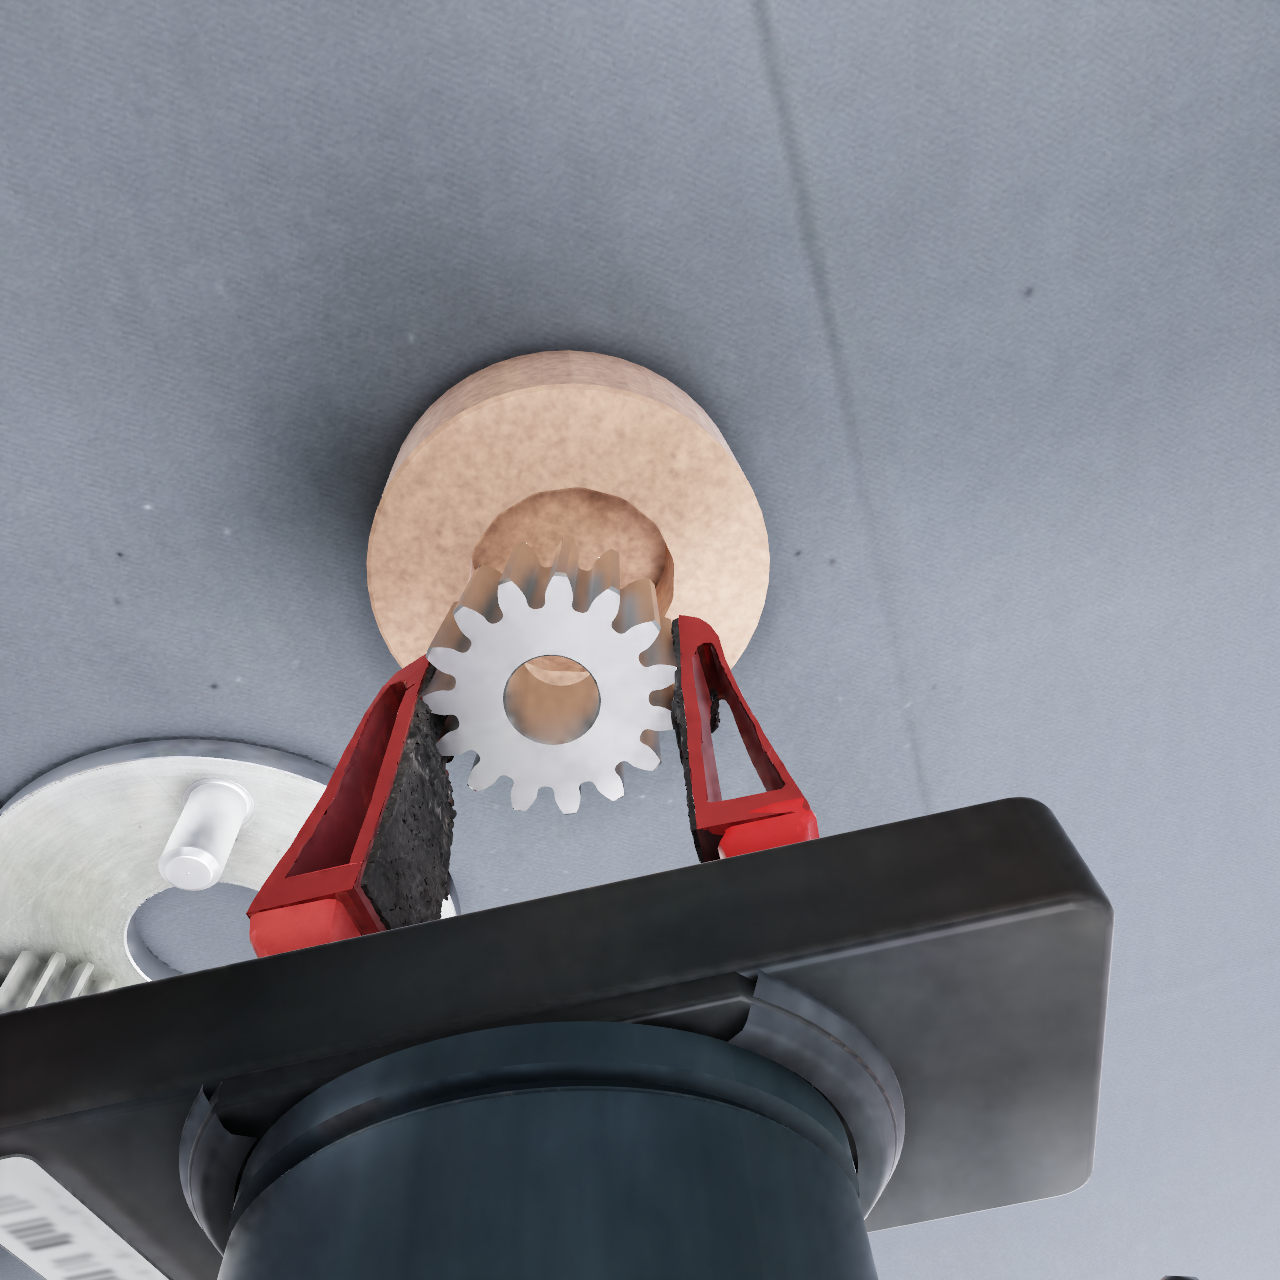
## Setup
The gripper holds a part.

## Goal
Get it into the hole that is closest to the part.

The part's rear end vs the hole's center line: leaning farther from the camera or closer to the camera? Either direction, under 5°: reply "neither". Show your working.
If it were straight, the part would be seen about 31° from end-on
It's seen about 20° from end-on
Its rear end leans 31 - 20 = 11° closer to the camera, so its leading end points farther from the camera
Answer: Closer

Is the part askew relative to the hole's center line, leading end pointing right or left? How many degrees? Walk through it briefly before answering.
Leading end at (560, 647)
20 mm back along its center line: (554, 687)
If it were straight, that would be at (563, 708)
The difference has a component of 8.1 px left
At about 6.01 px/mm, that's 8.1 / 6.01 = 1.3 mm
Its rear end leans asin(1.3 / 20) = 4° that way, so its leading end points right
Answer: 4° right

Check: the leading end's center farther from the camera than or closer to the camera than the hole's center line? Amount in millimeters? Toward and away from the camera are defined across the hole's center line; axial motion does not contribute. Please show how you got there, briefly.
Leading end at (560, 647), hole at (572, 584)
Gap along the axis ≈ 31.0 mm
Pushed straight in, it lands at (556, 574)
Its miss has a component of 11.9 px closer to the camera
Scale that way ≈ 4.16 px/mm
Offset = 11.9 / 4.16 = 2.9 mm
Answer: 2.9 mm closer

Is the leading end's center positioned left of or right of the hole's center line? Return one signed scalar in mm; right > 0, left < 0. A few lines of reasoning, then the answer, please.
Leading end at (560, 647), hole at (572, 584)
Gap along the axis ≈ 31.0 mm
Pushed straight in, it lands at (556, 574)
Its miss has a component of 15.0 px left
Scale that way ≈ 4.66 px/mm
Offset = 15.0 / 4.66 = 3.2 mm
Answer: -3.2
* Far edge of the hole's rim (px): (578, 672)
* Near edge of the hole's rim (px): (566, 487)
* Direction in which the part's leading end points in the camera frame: [-0.03, -0.33, 0.94]
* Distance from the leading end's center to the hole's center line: 4.3 mm
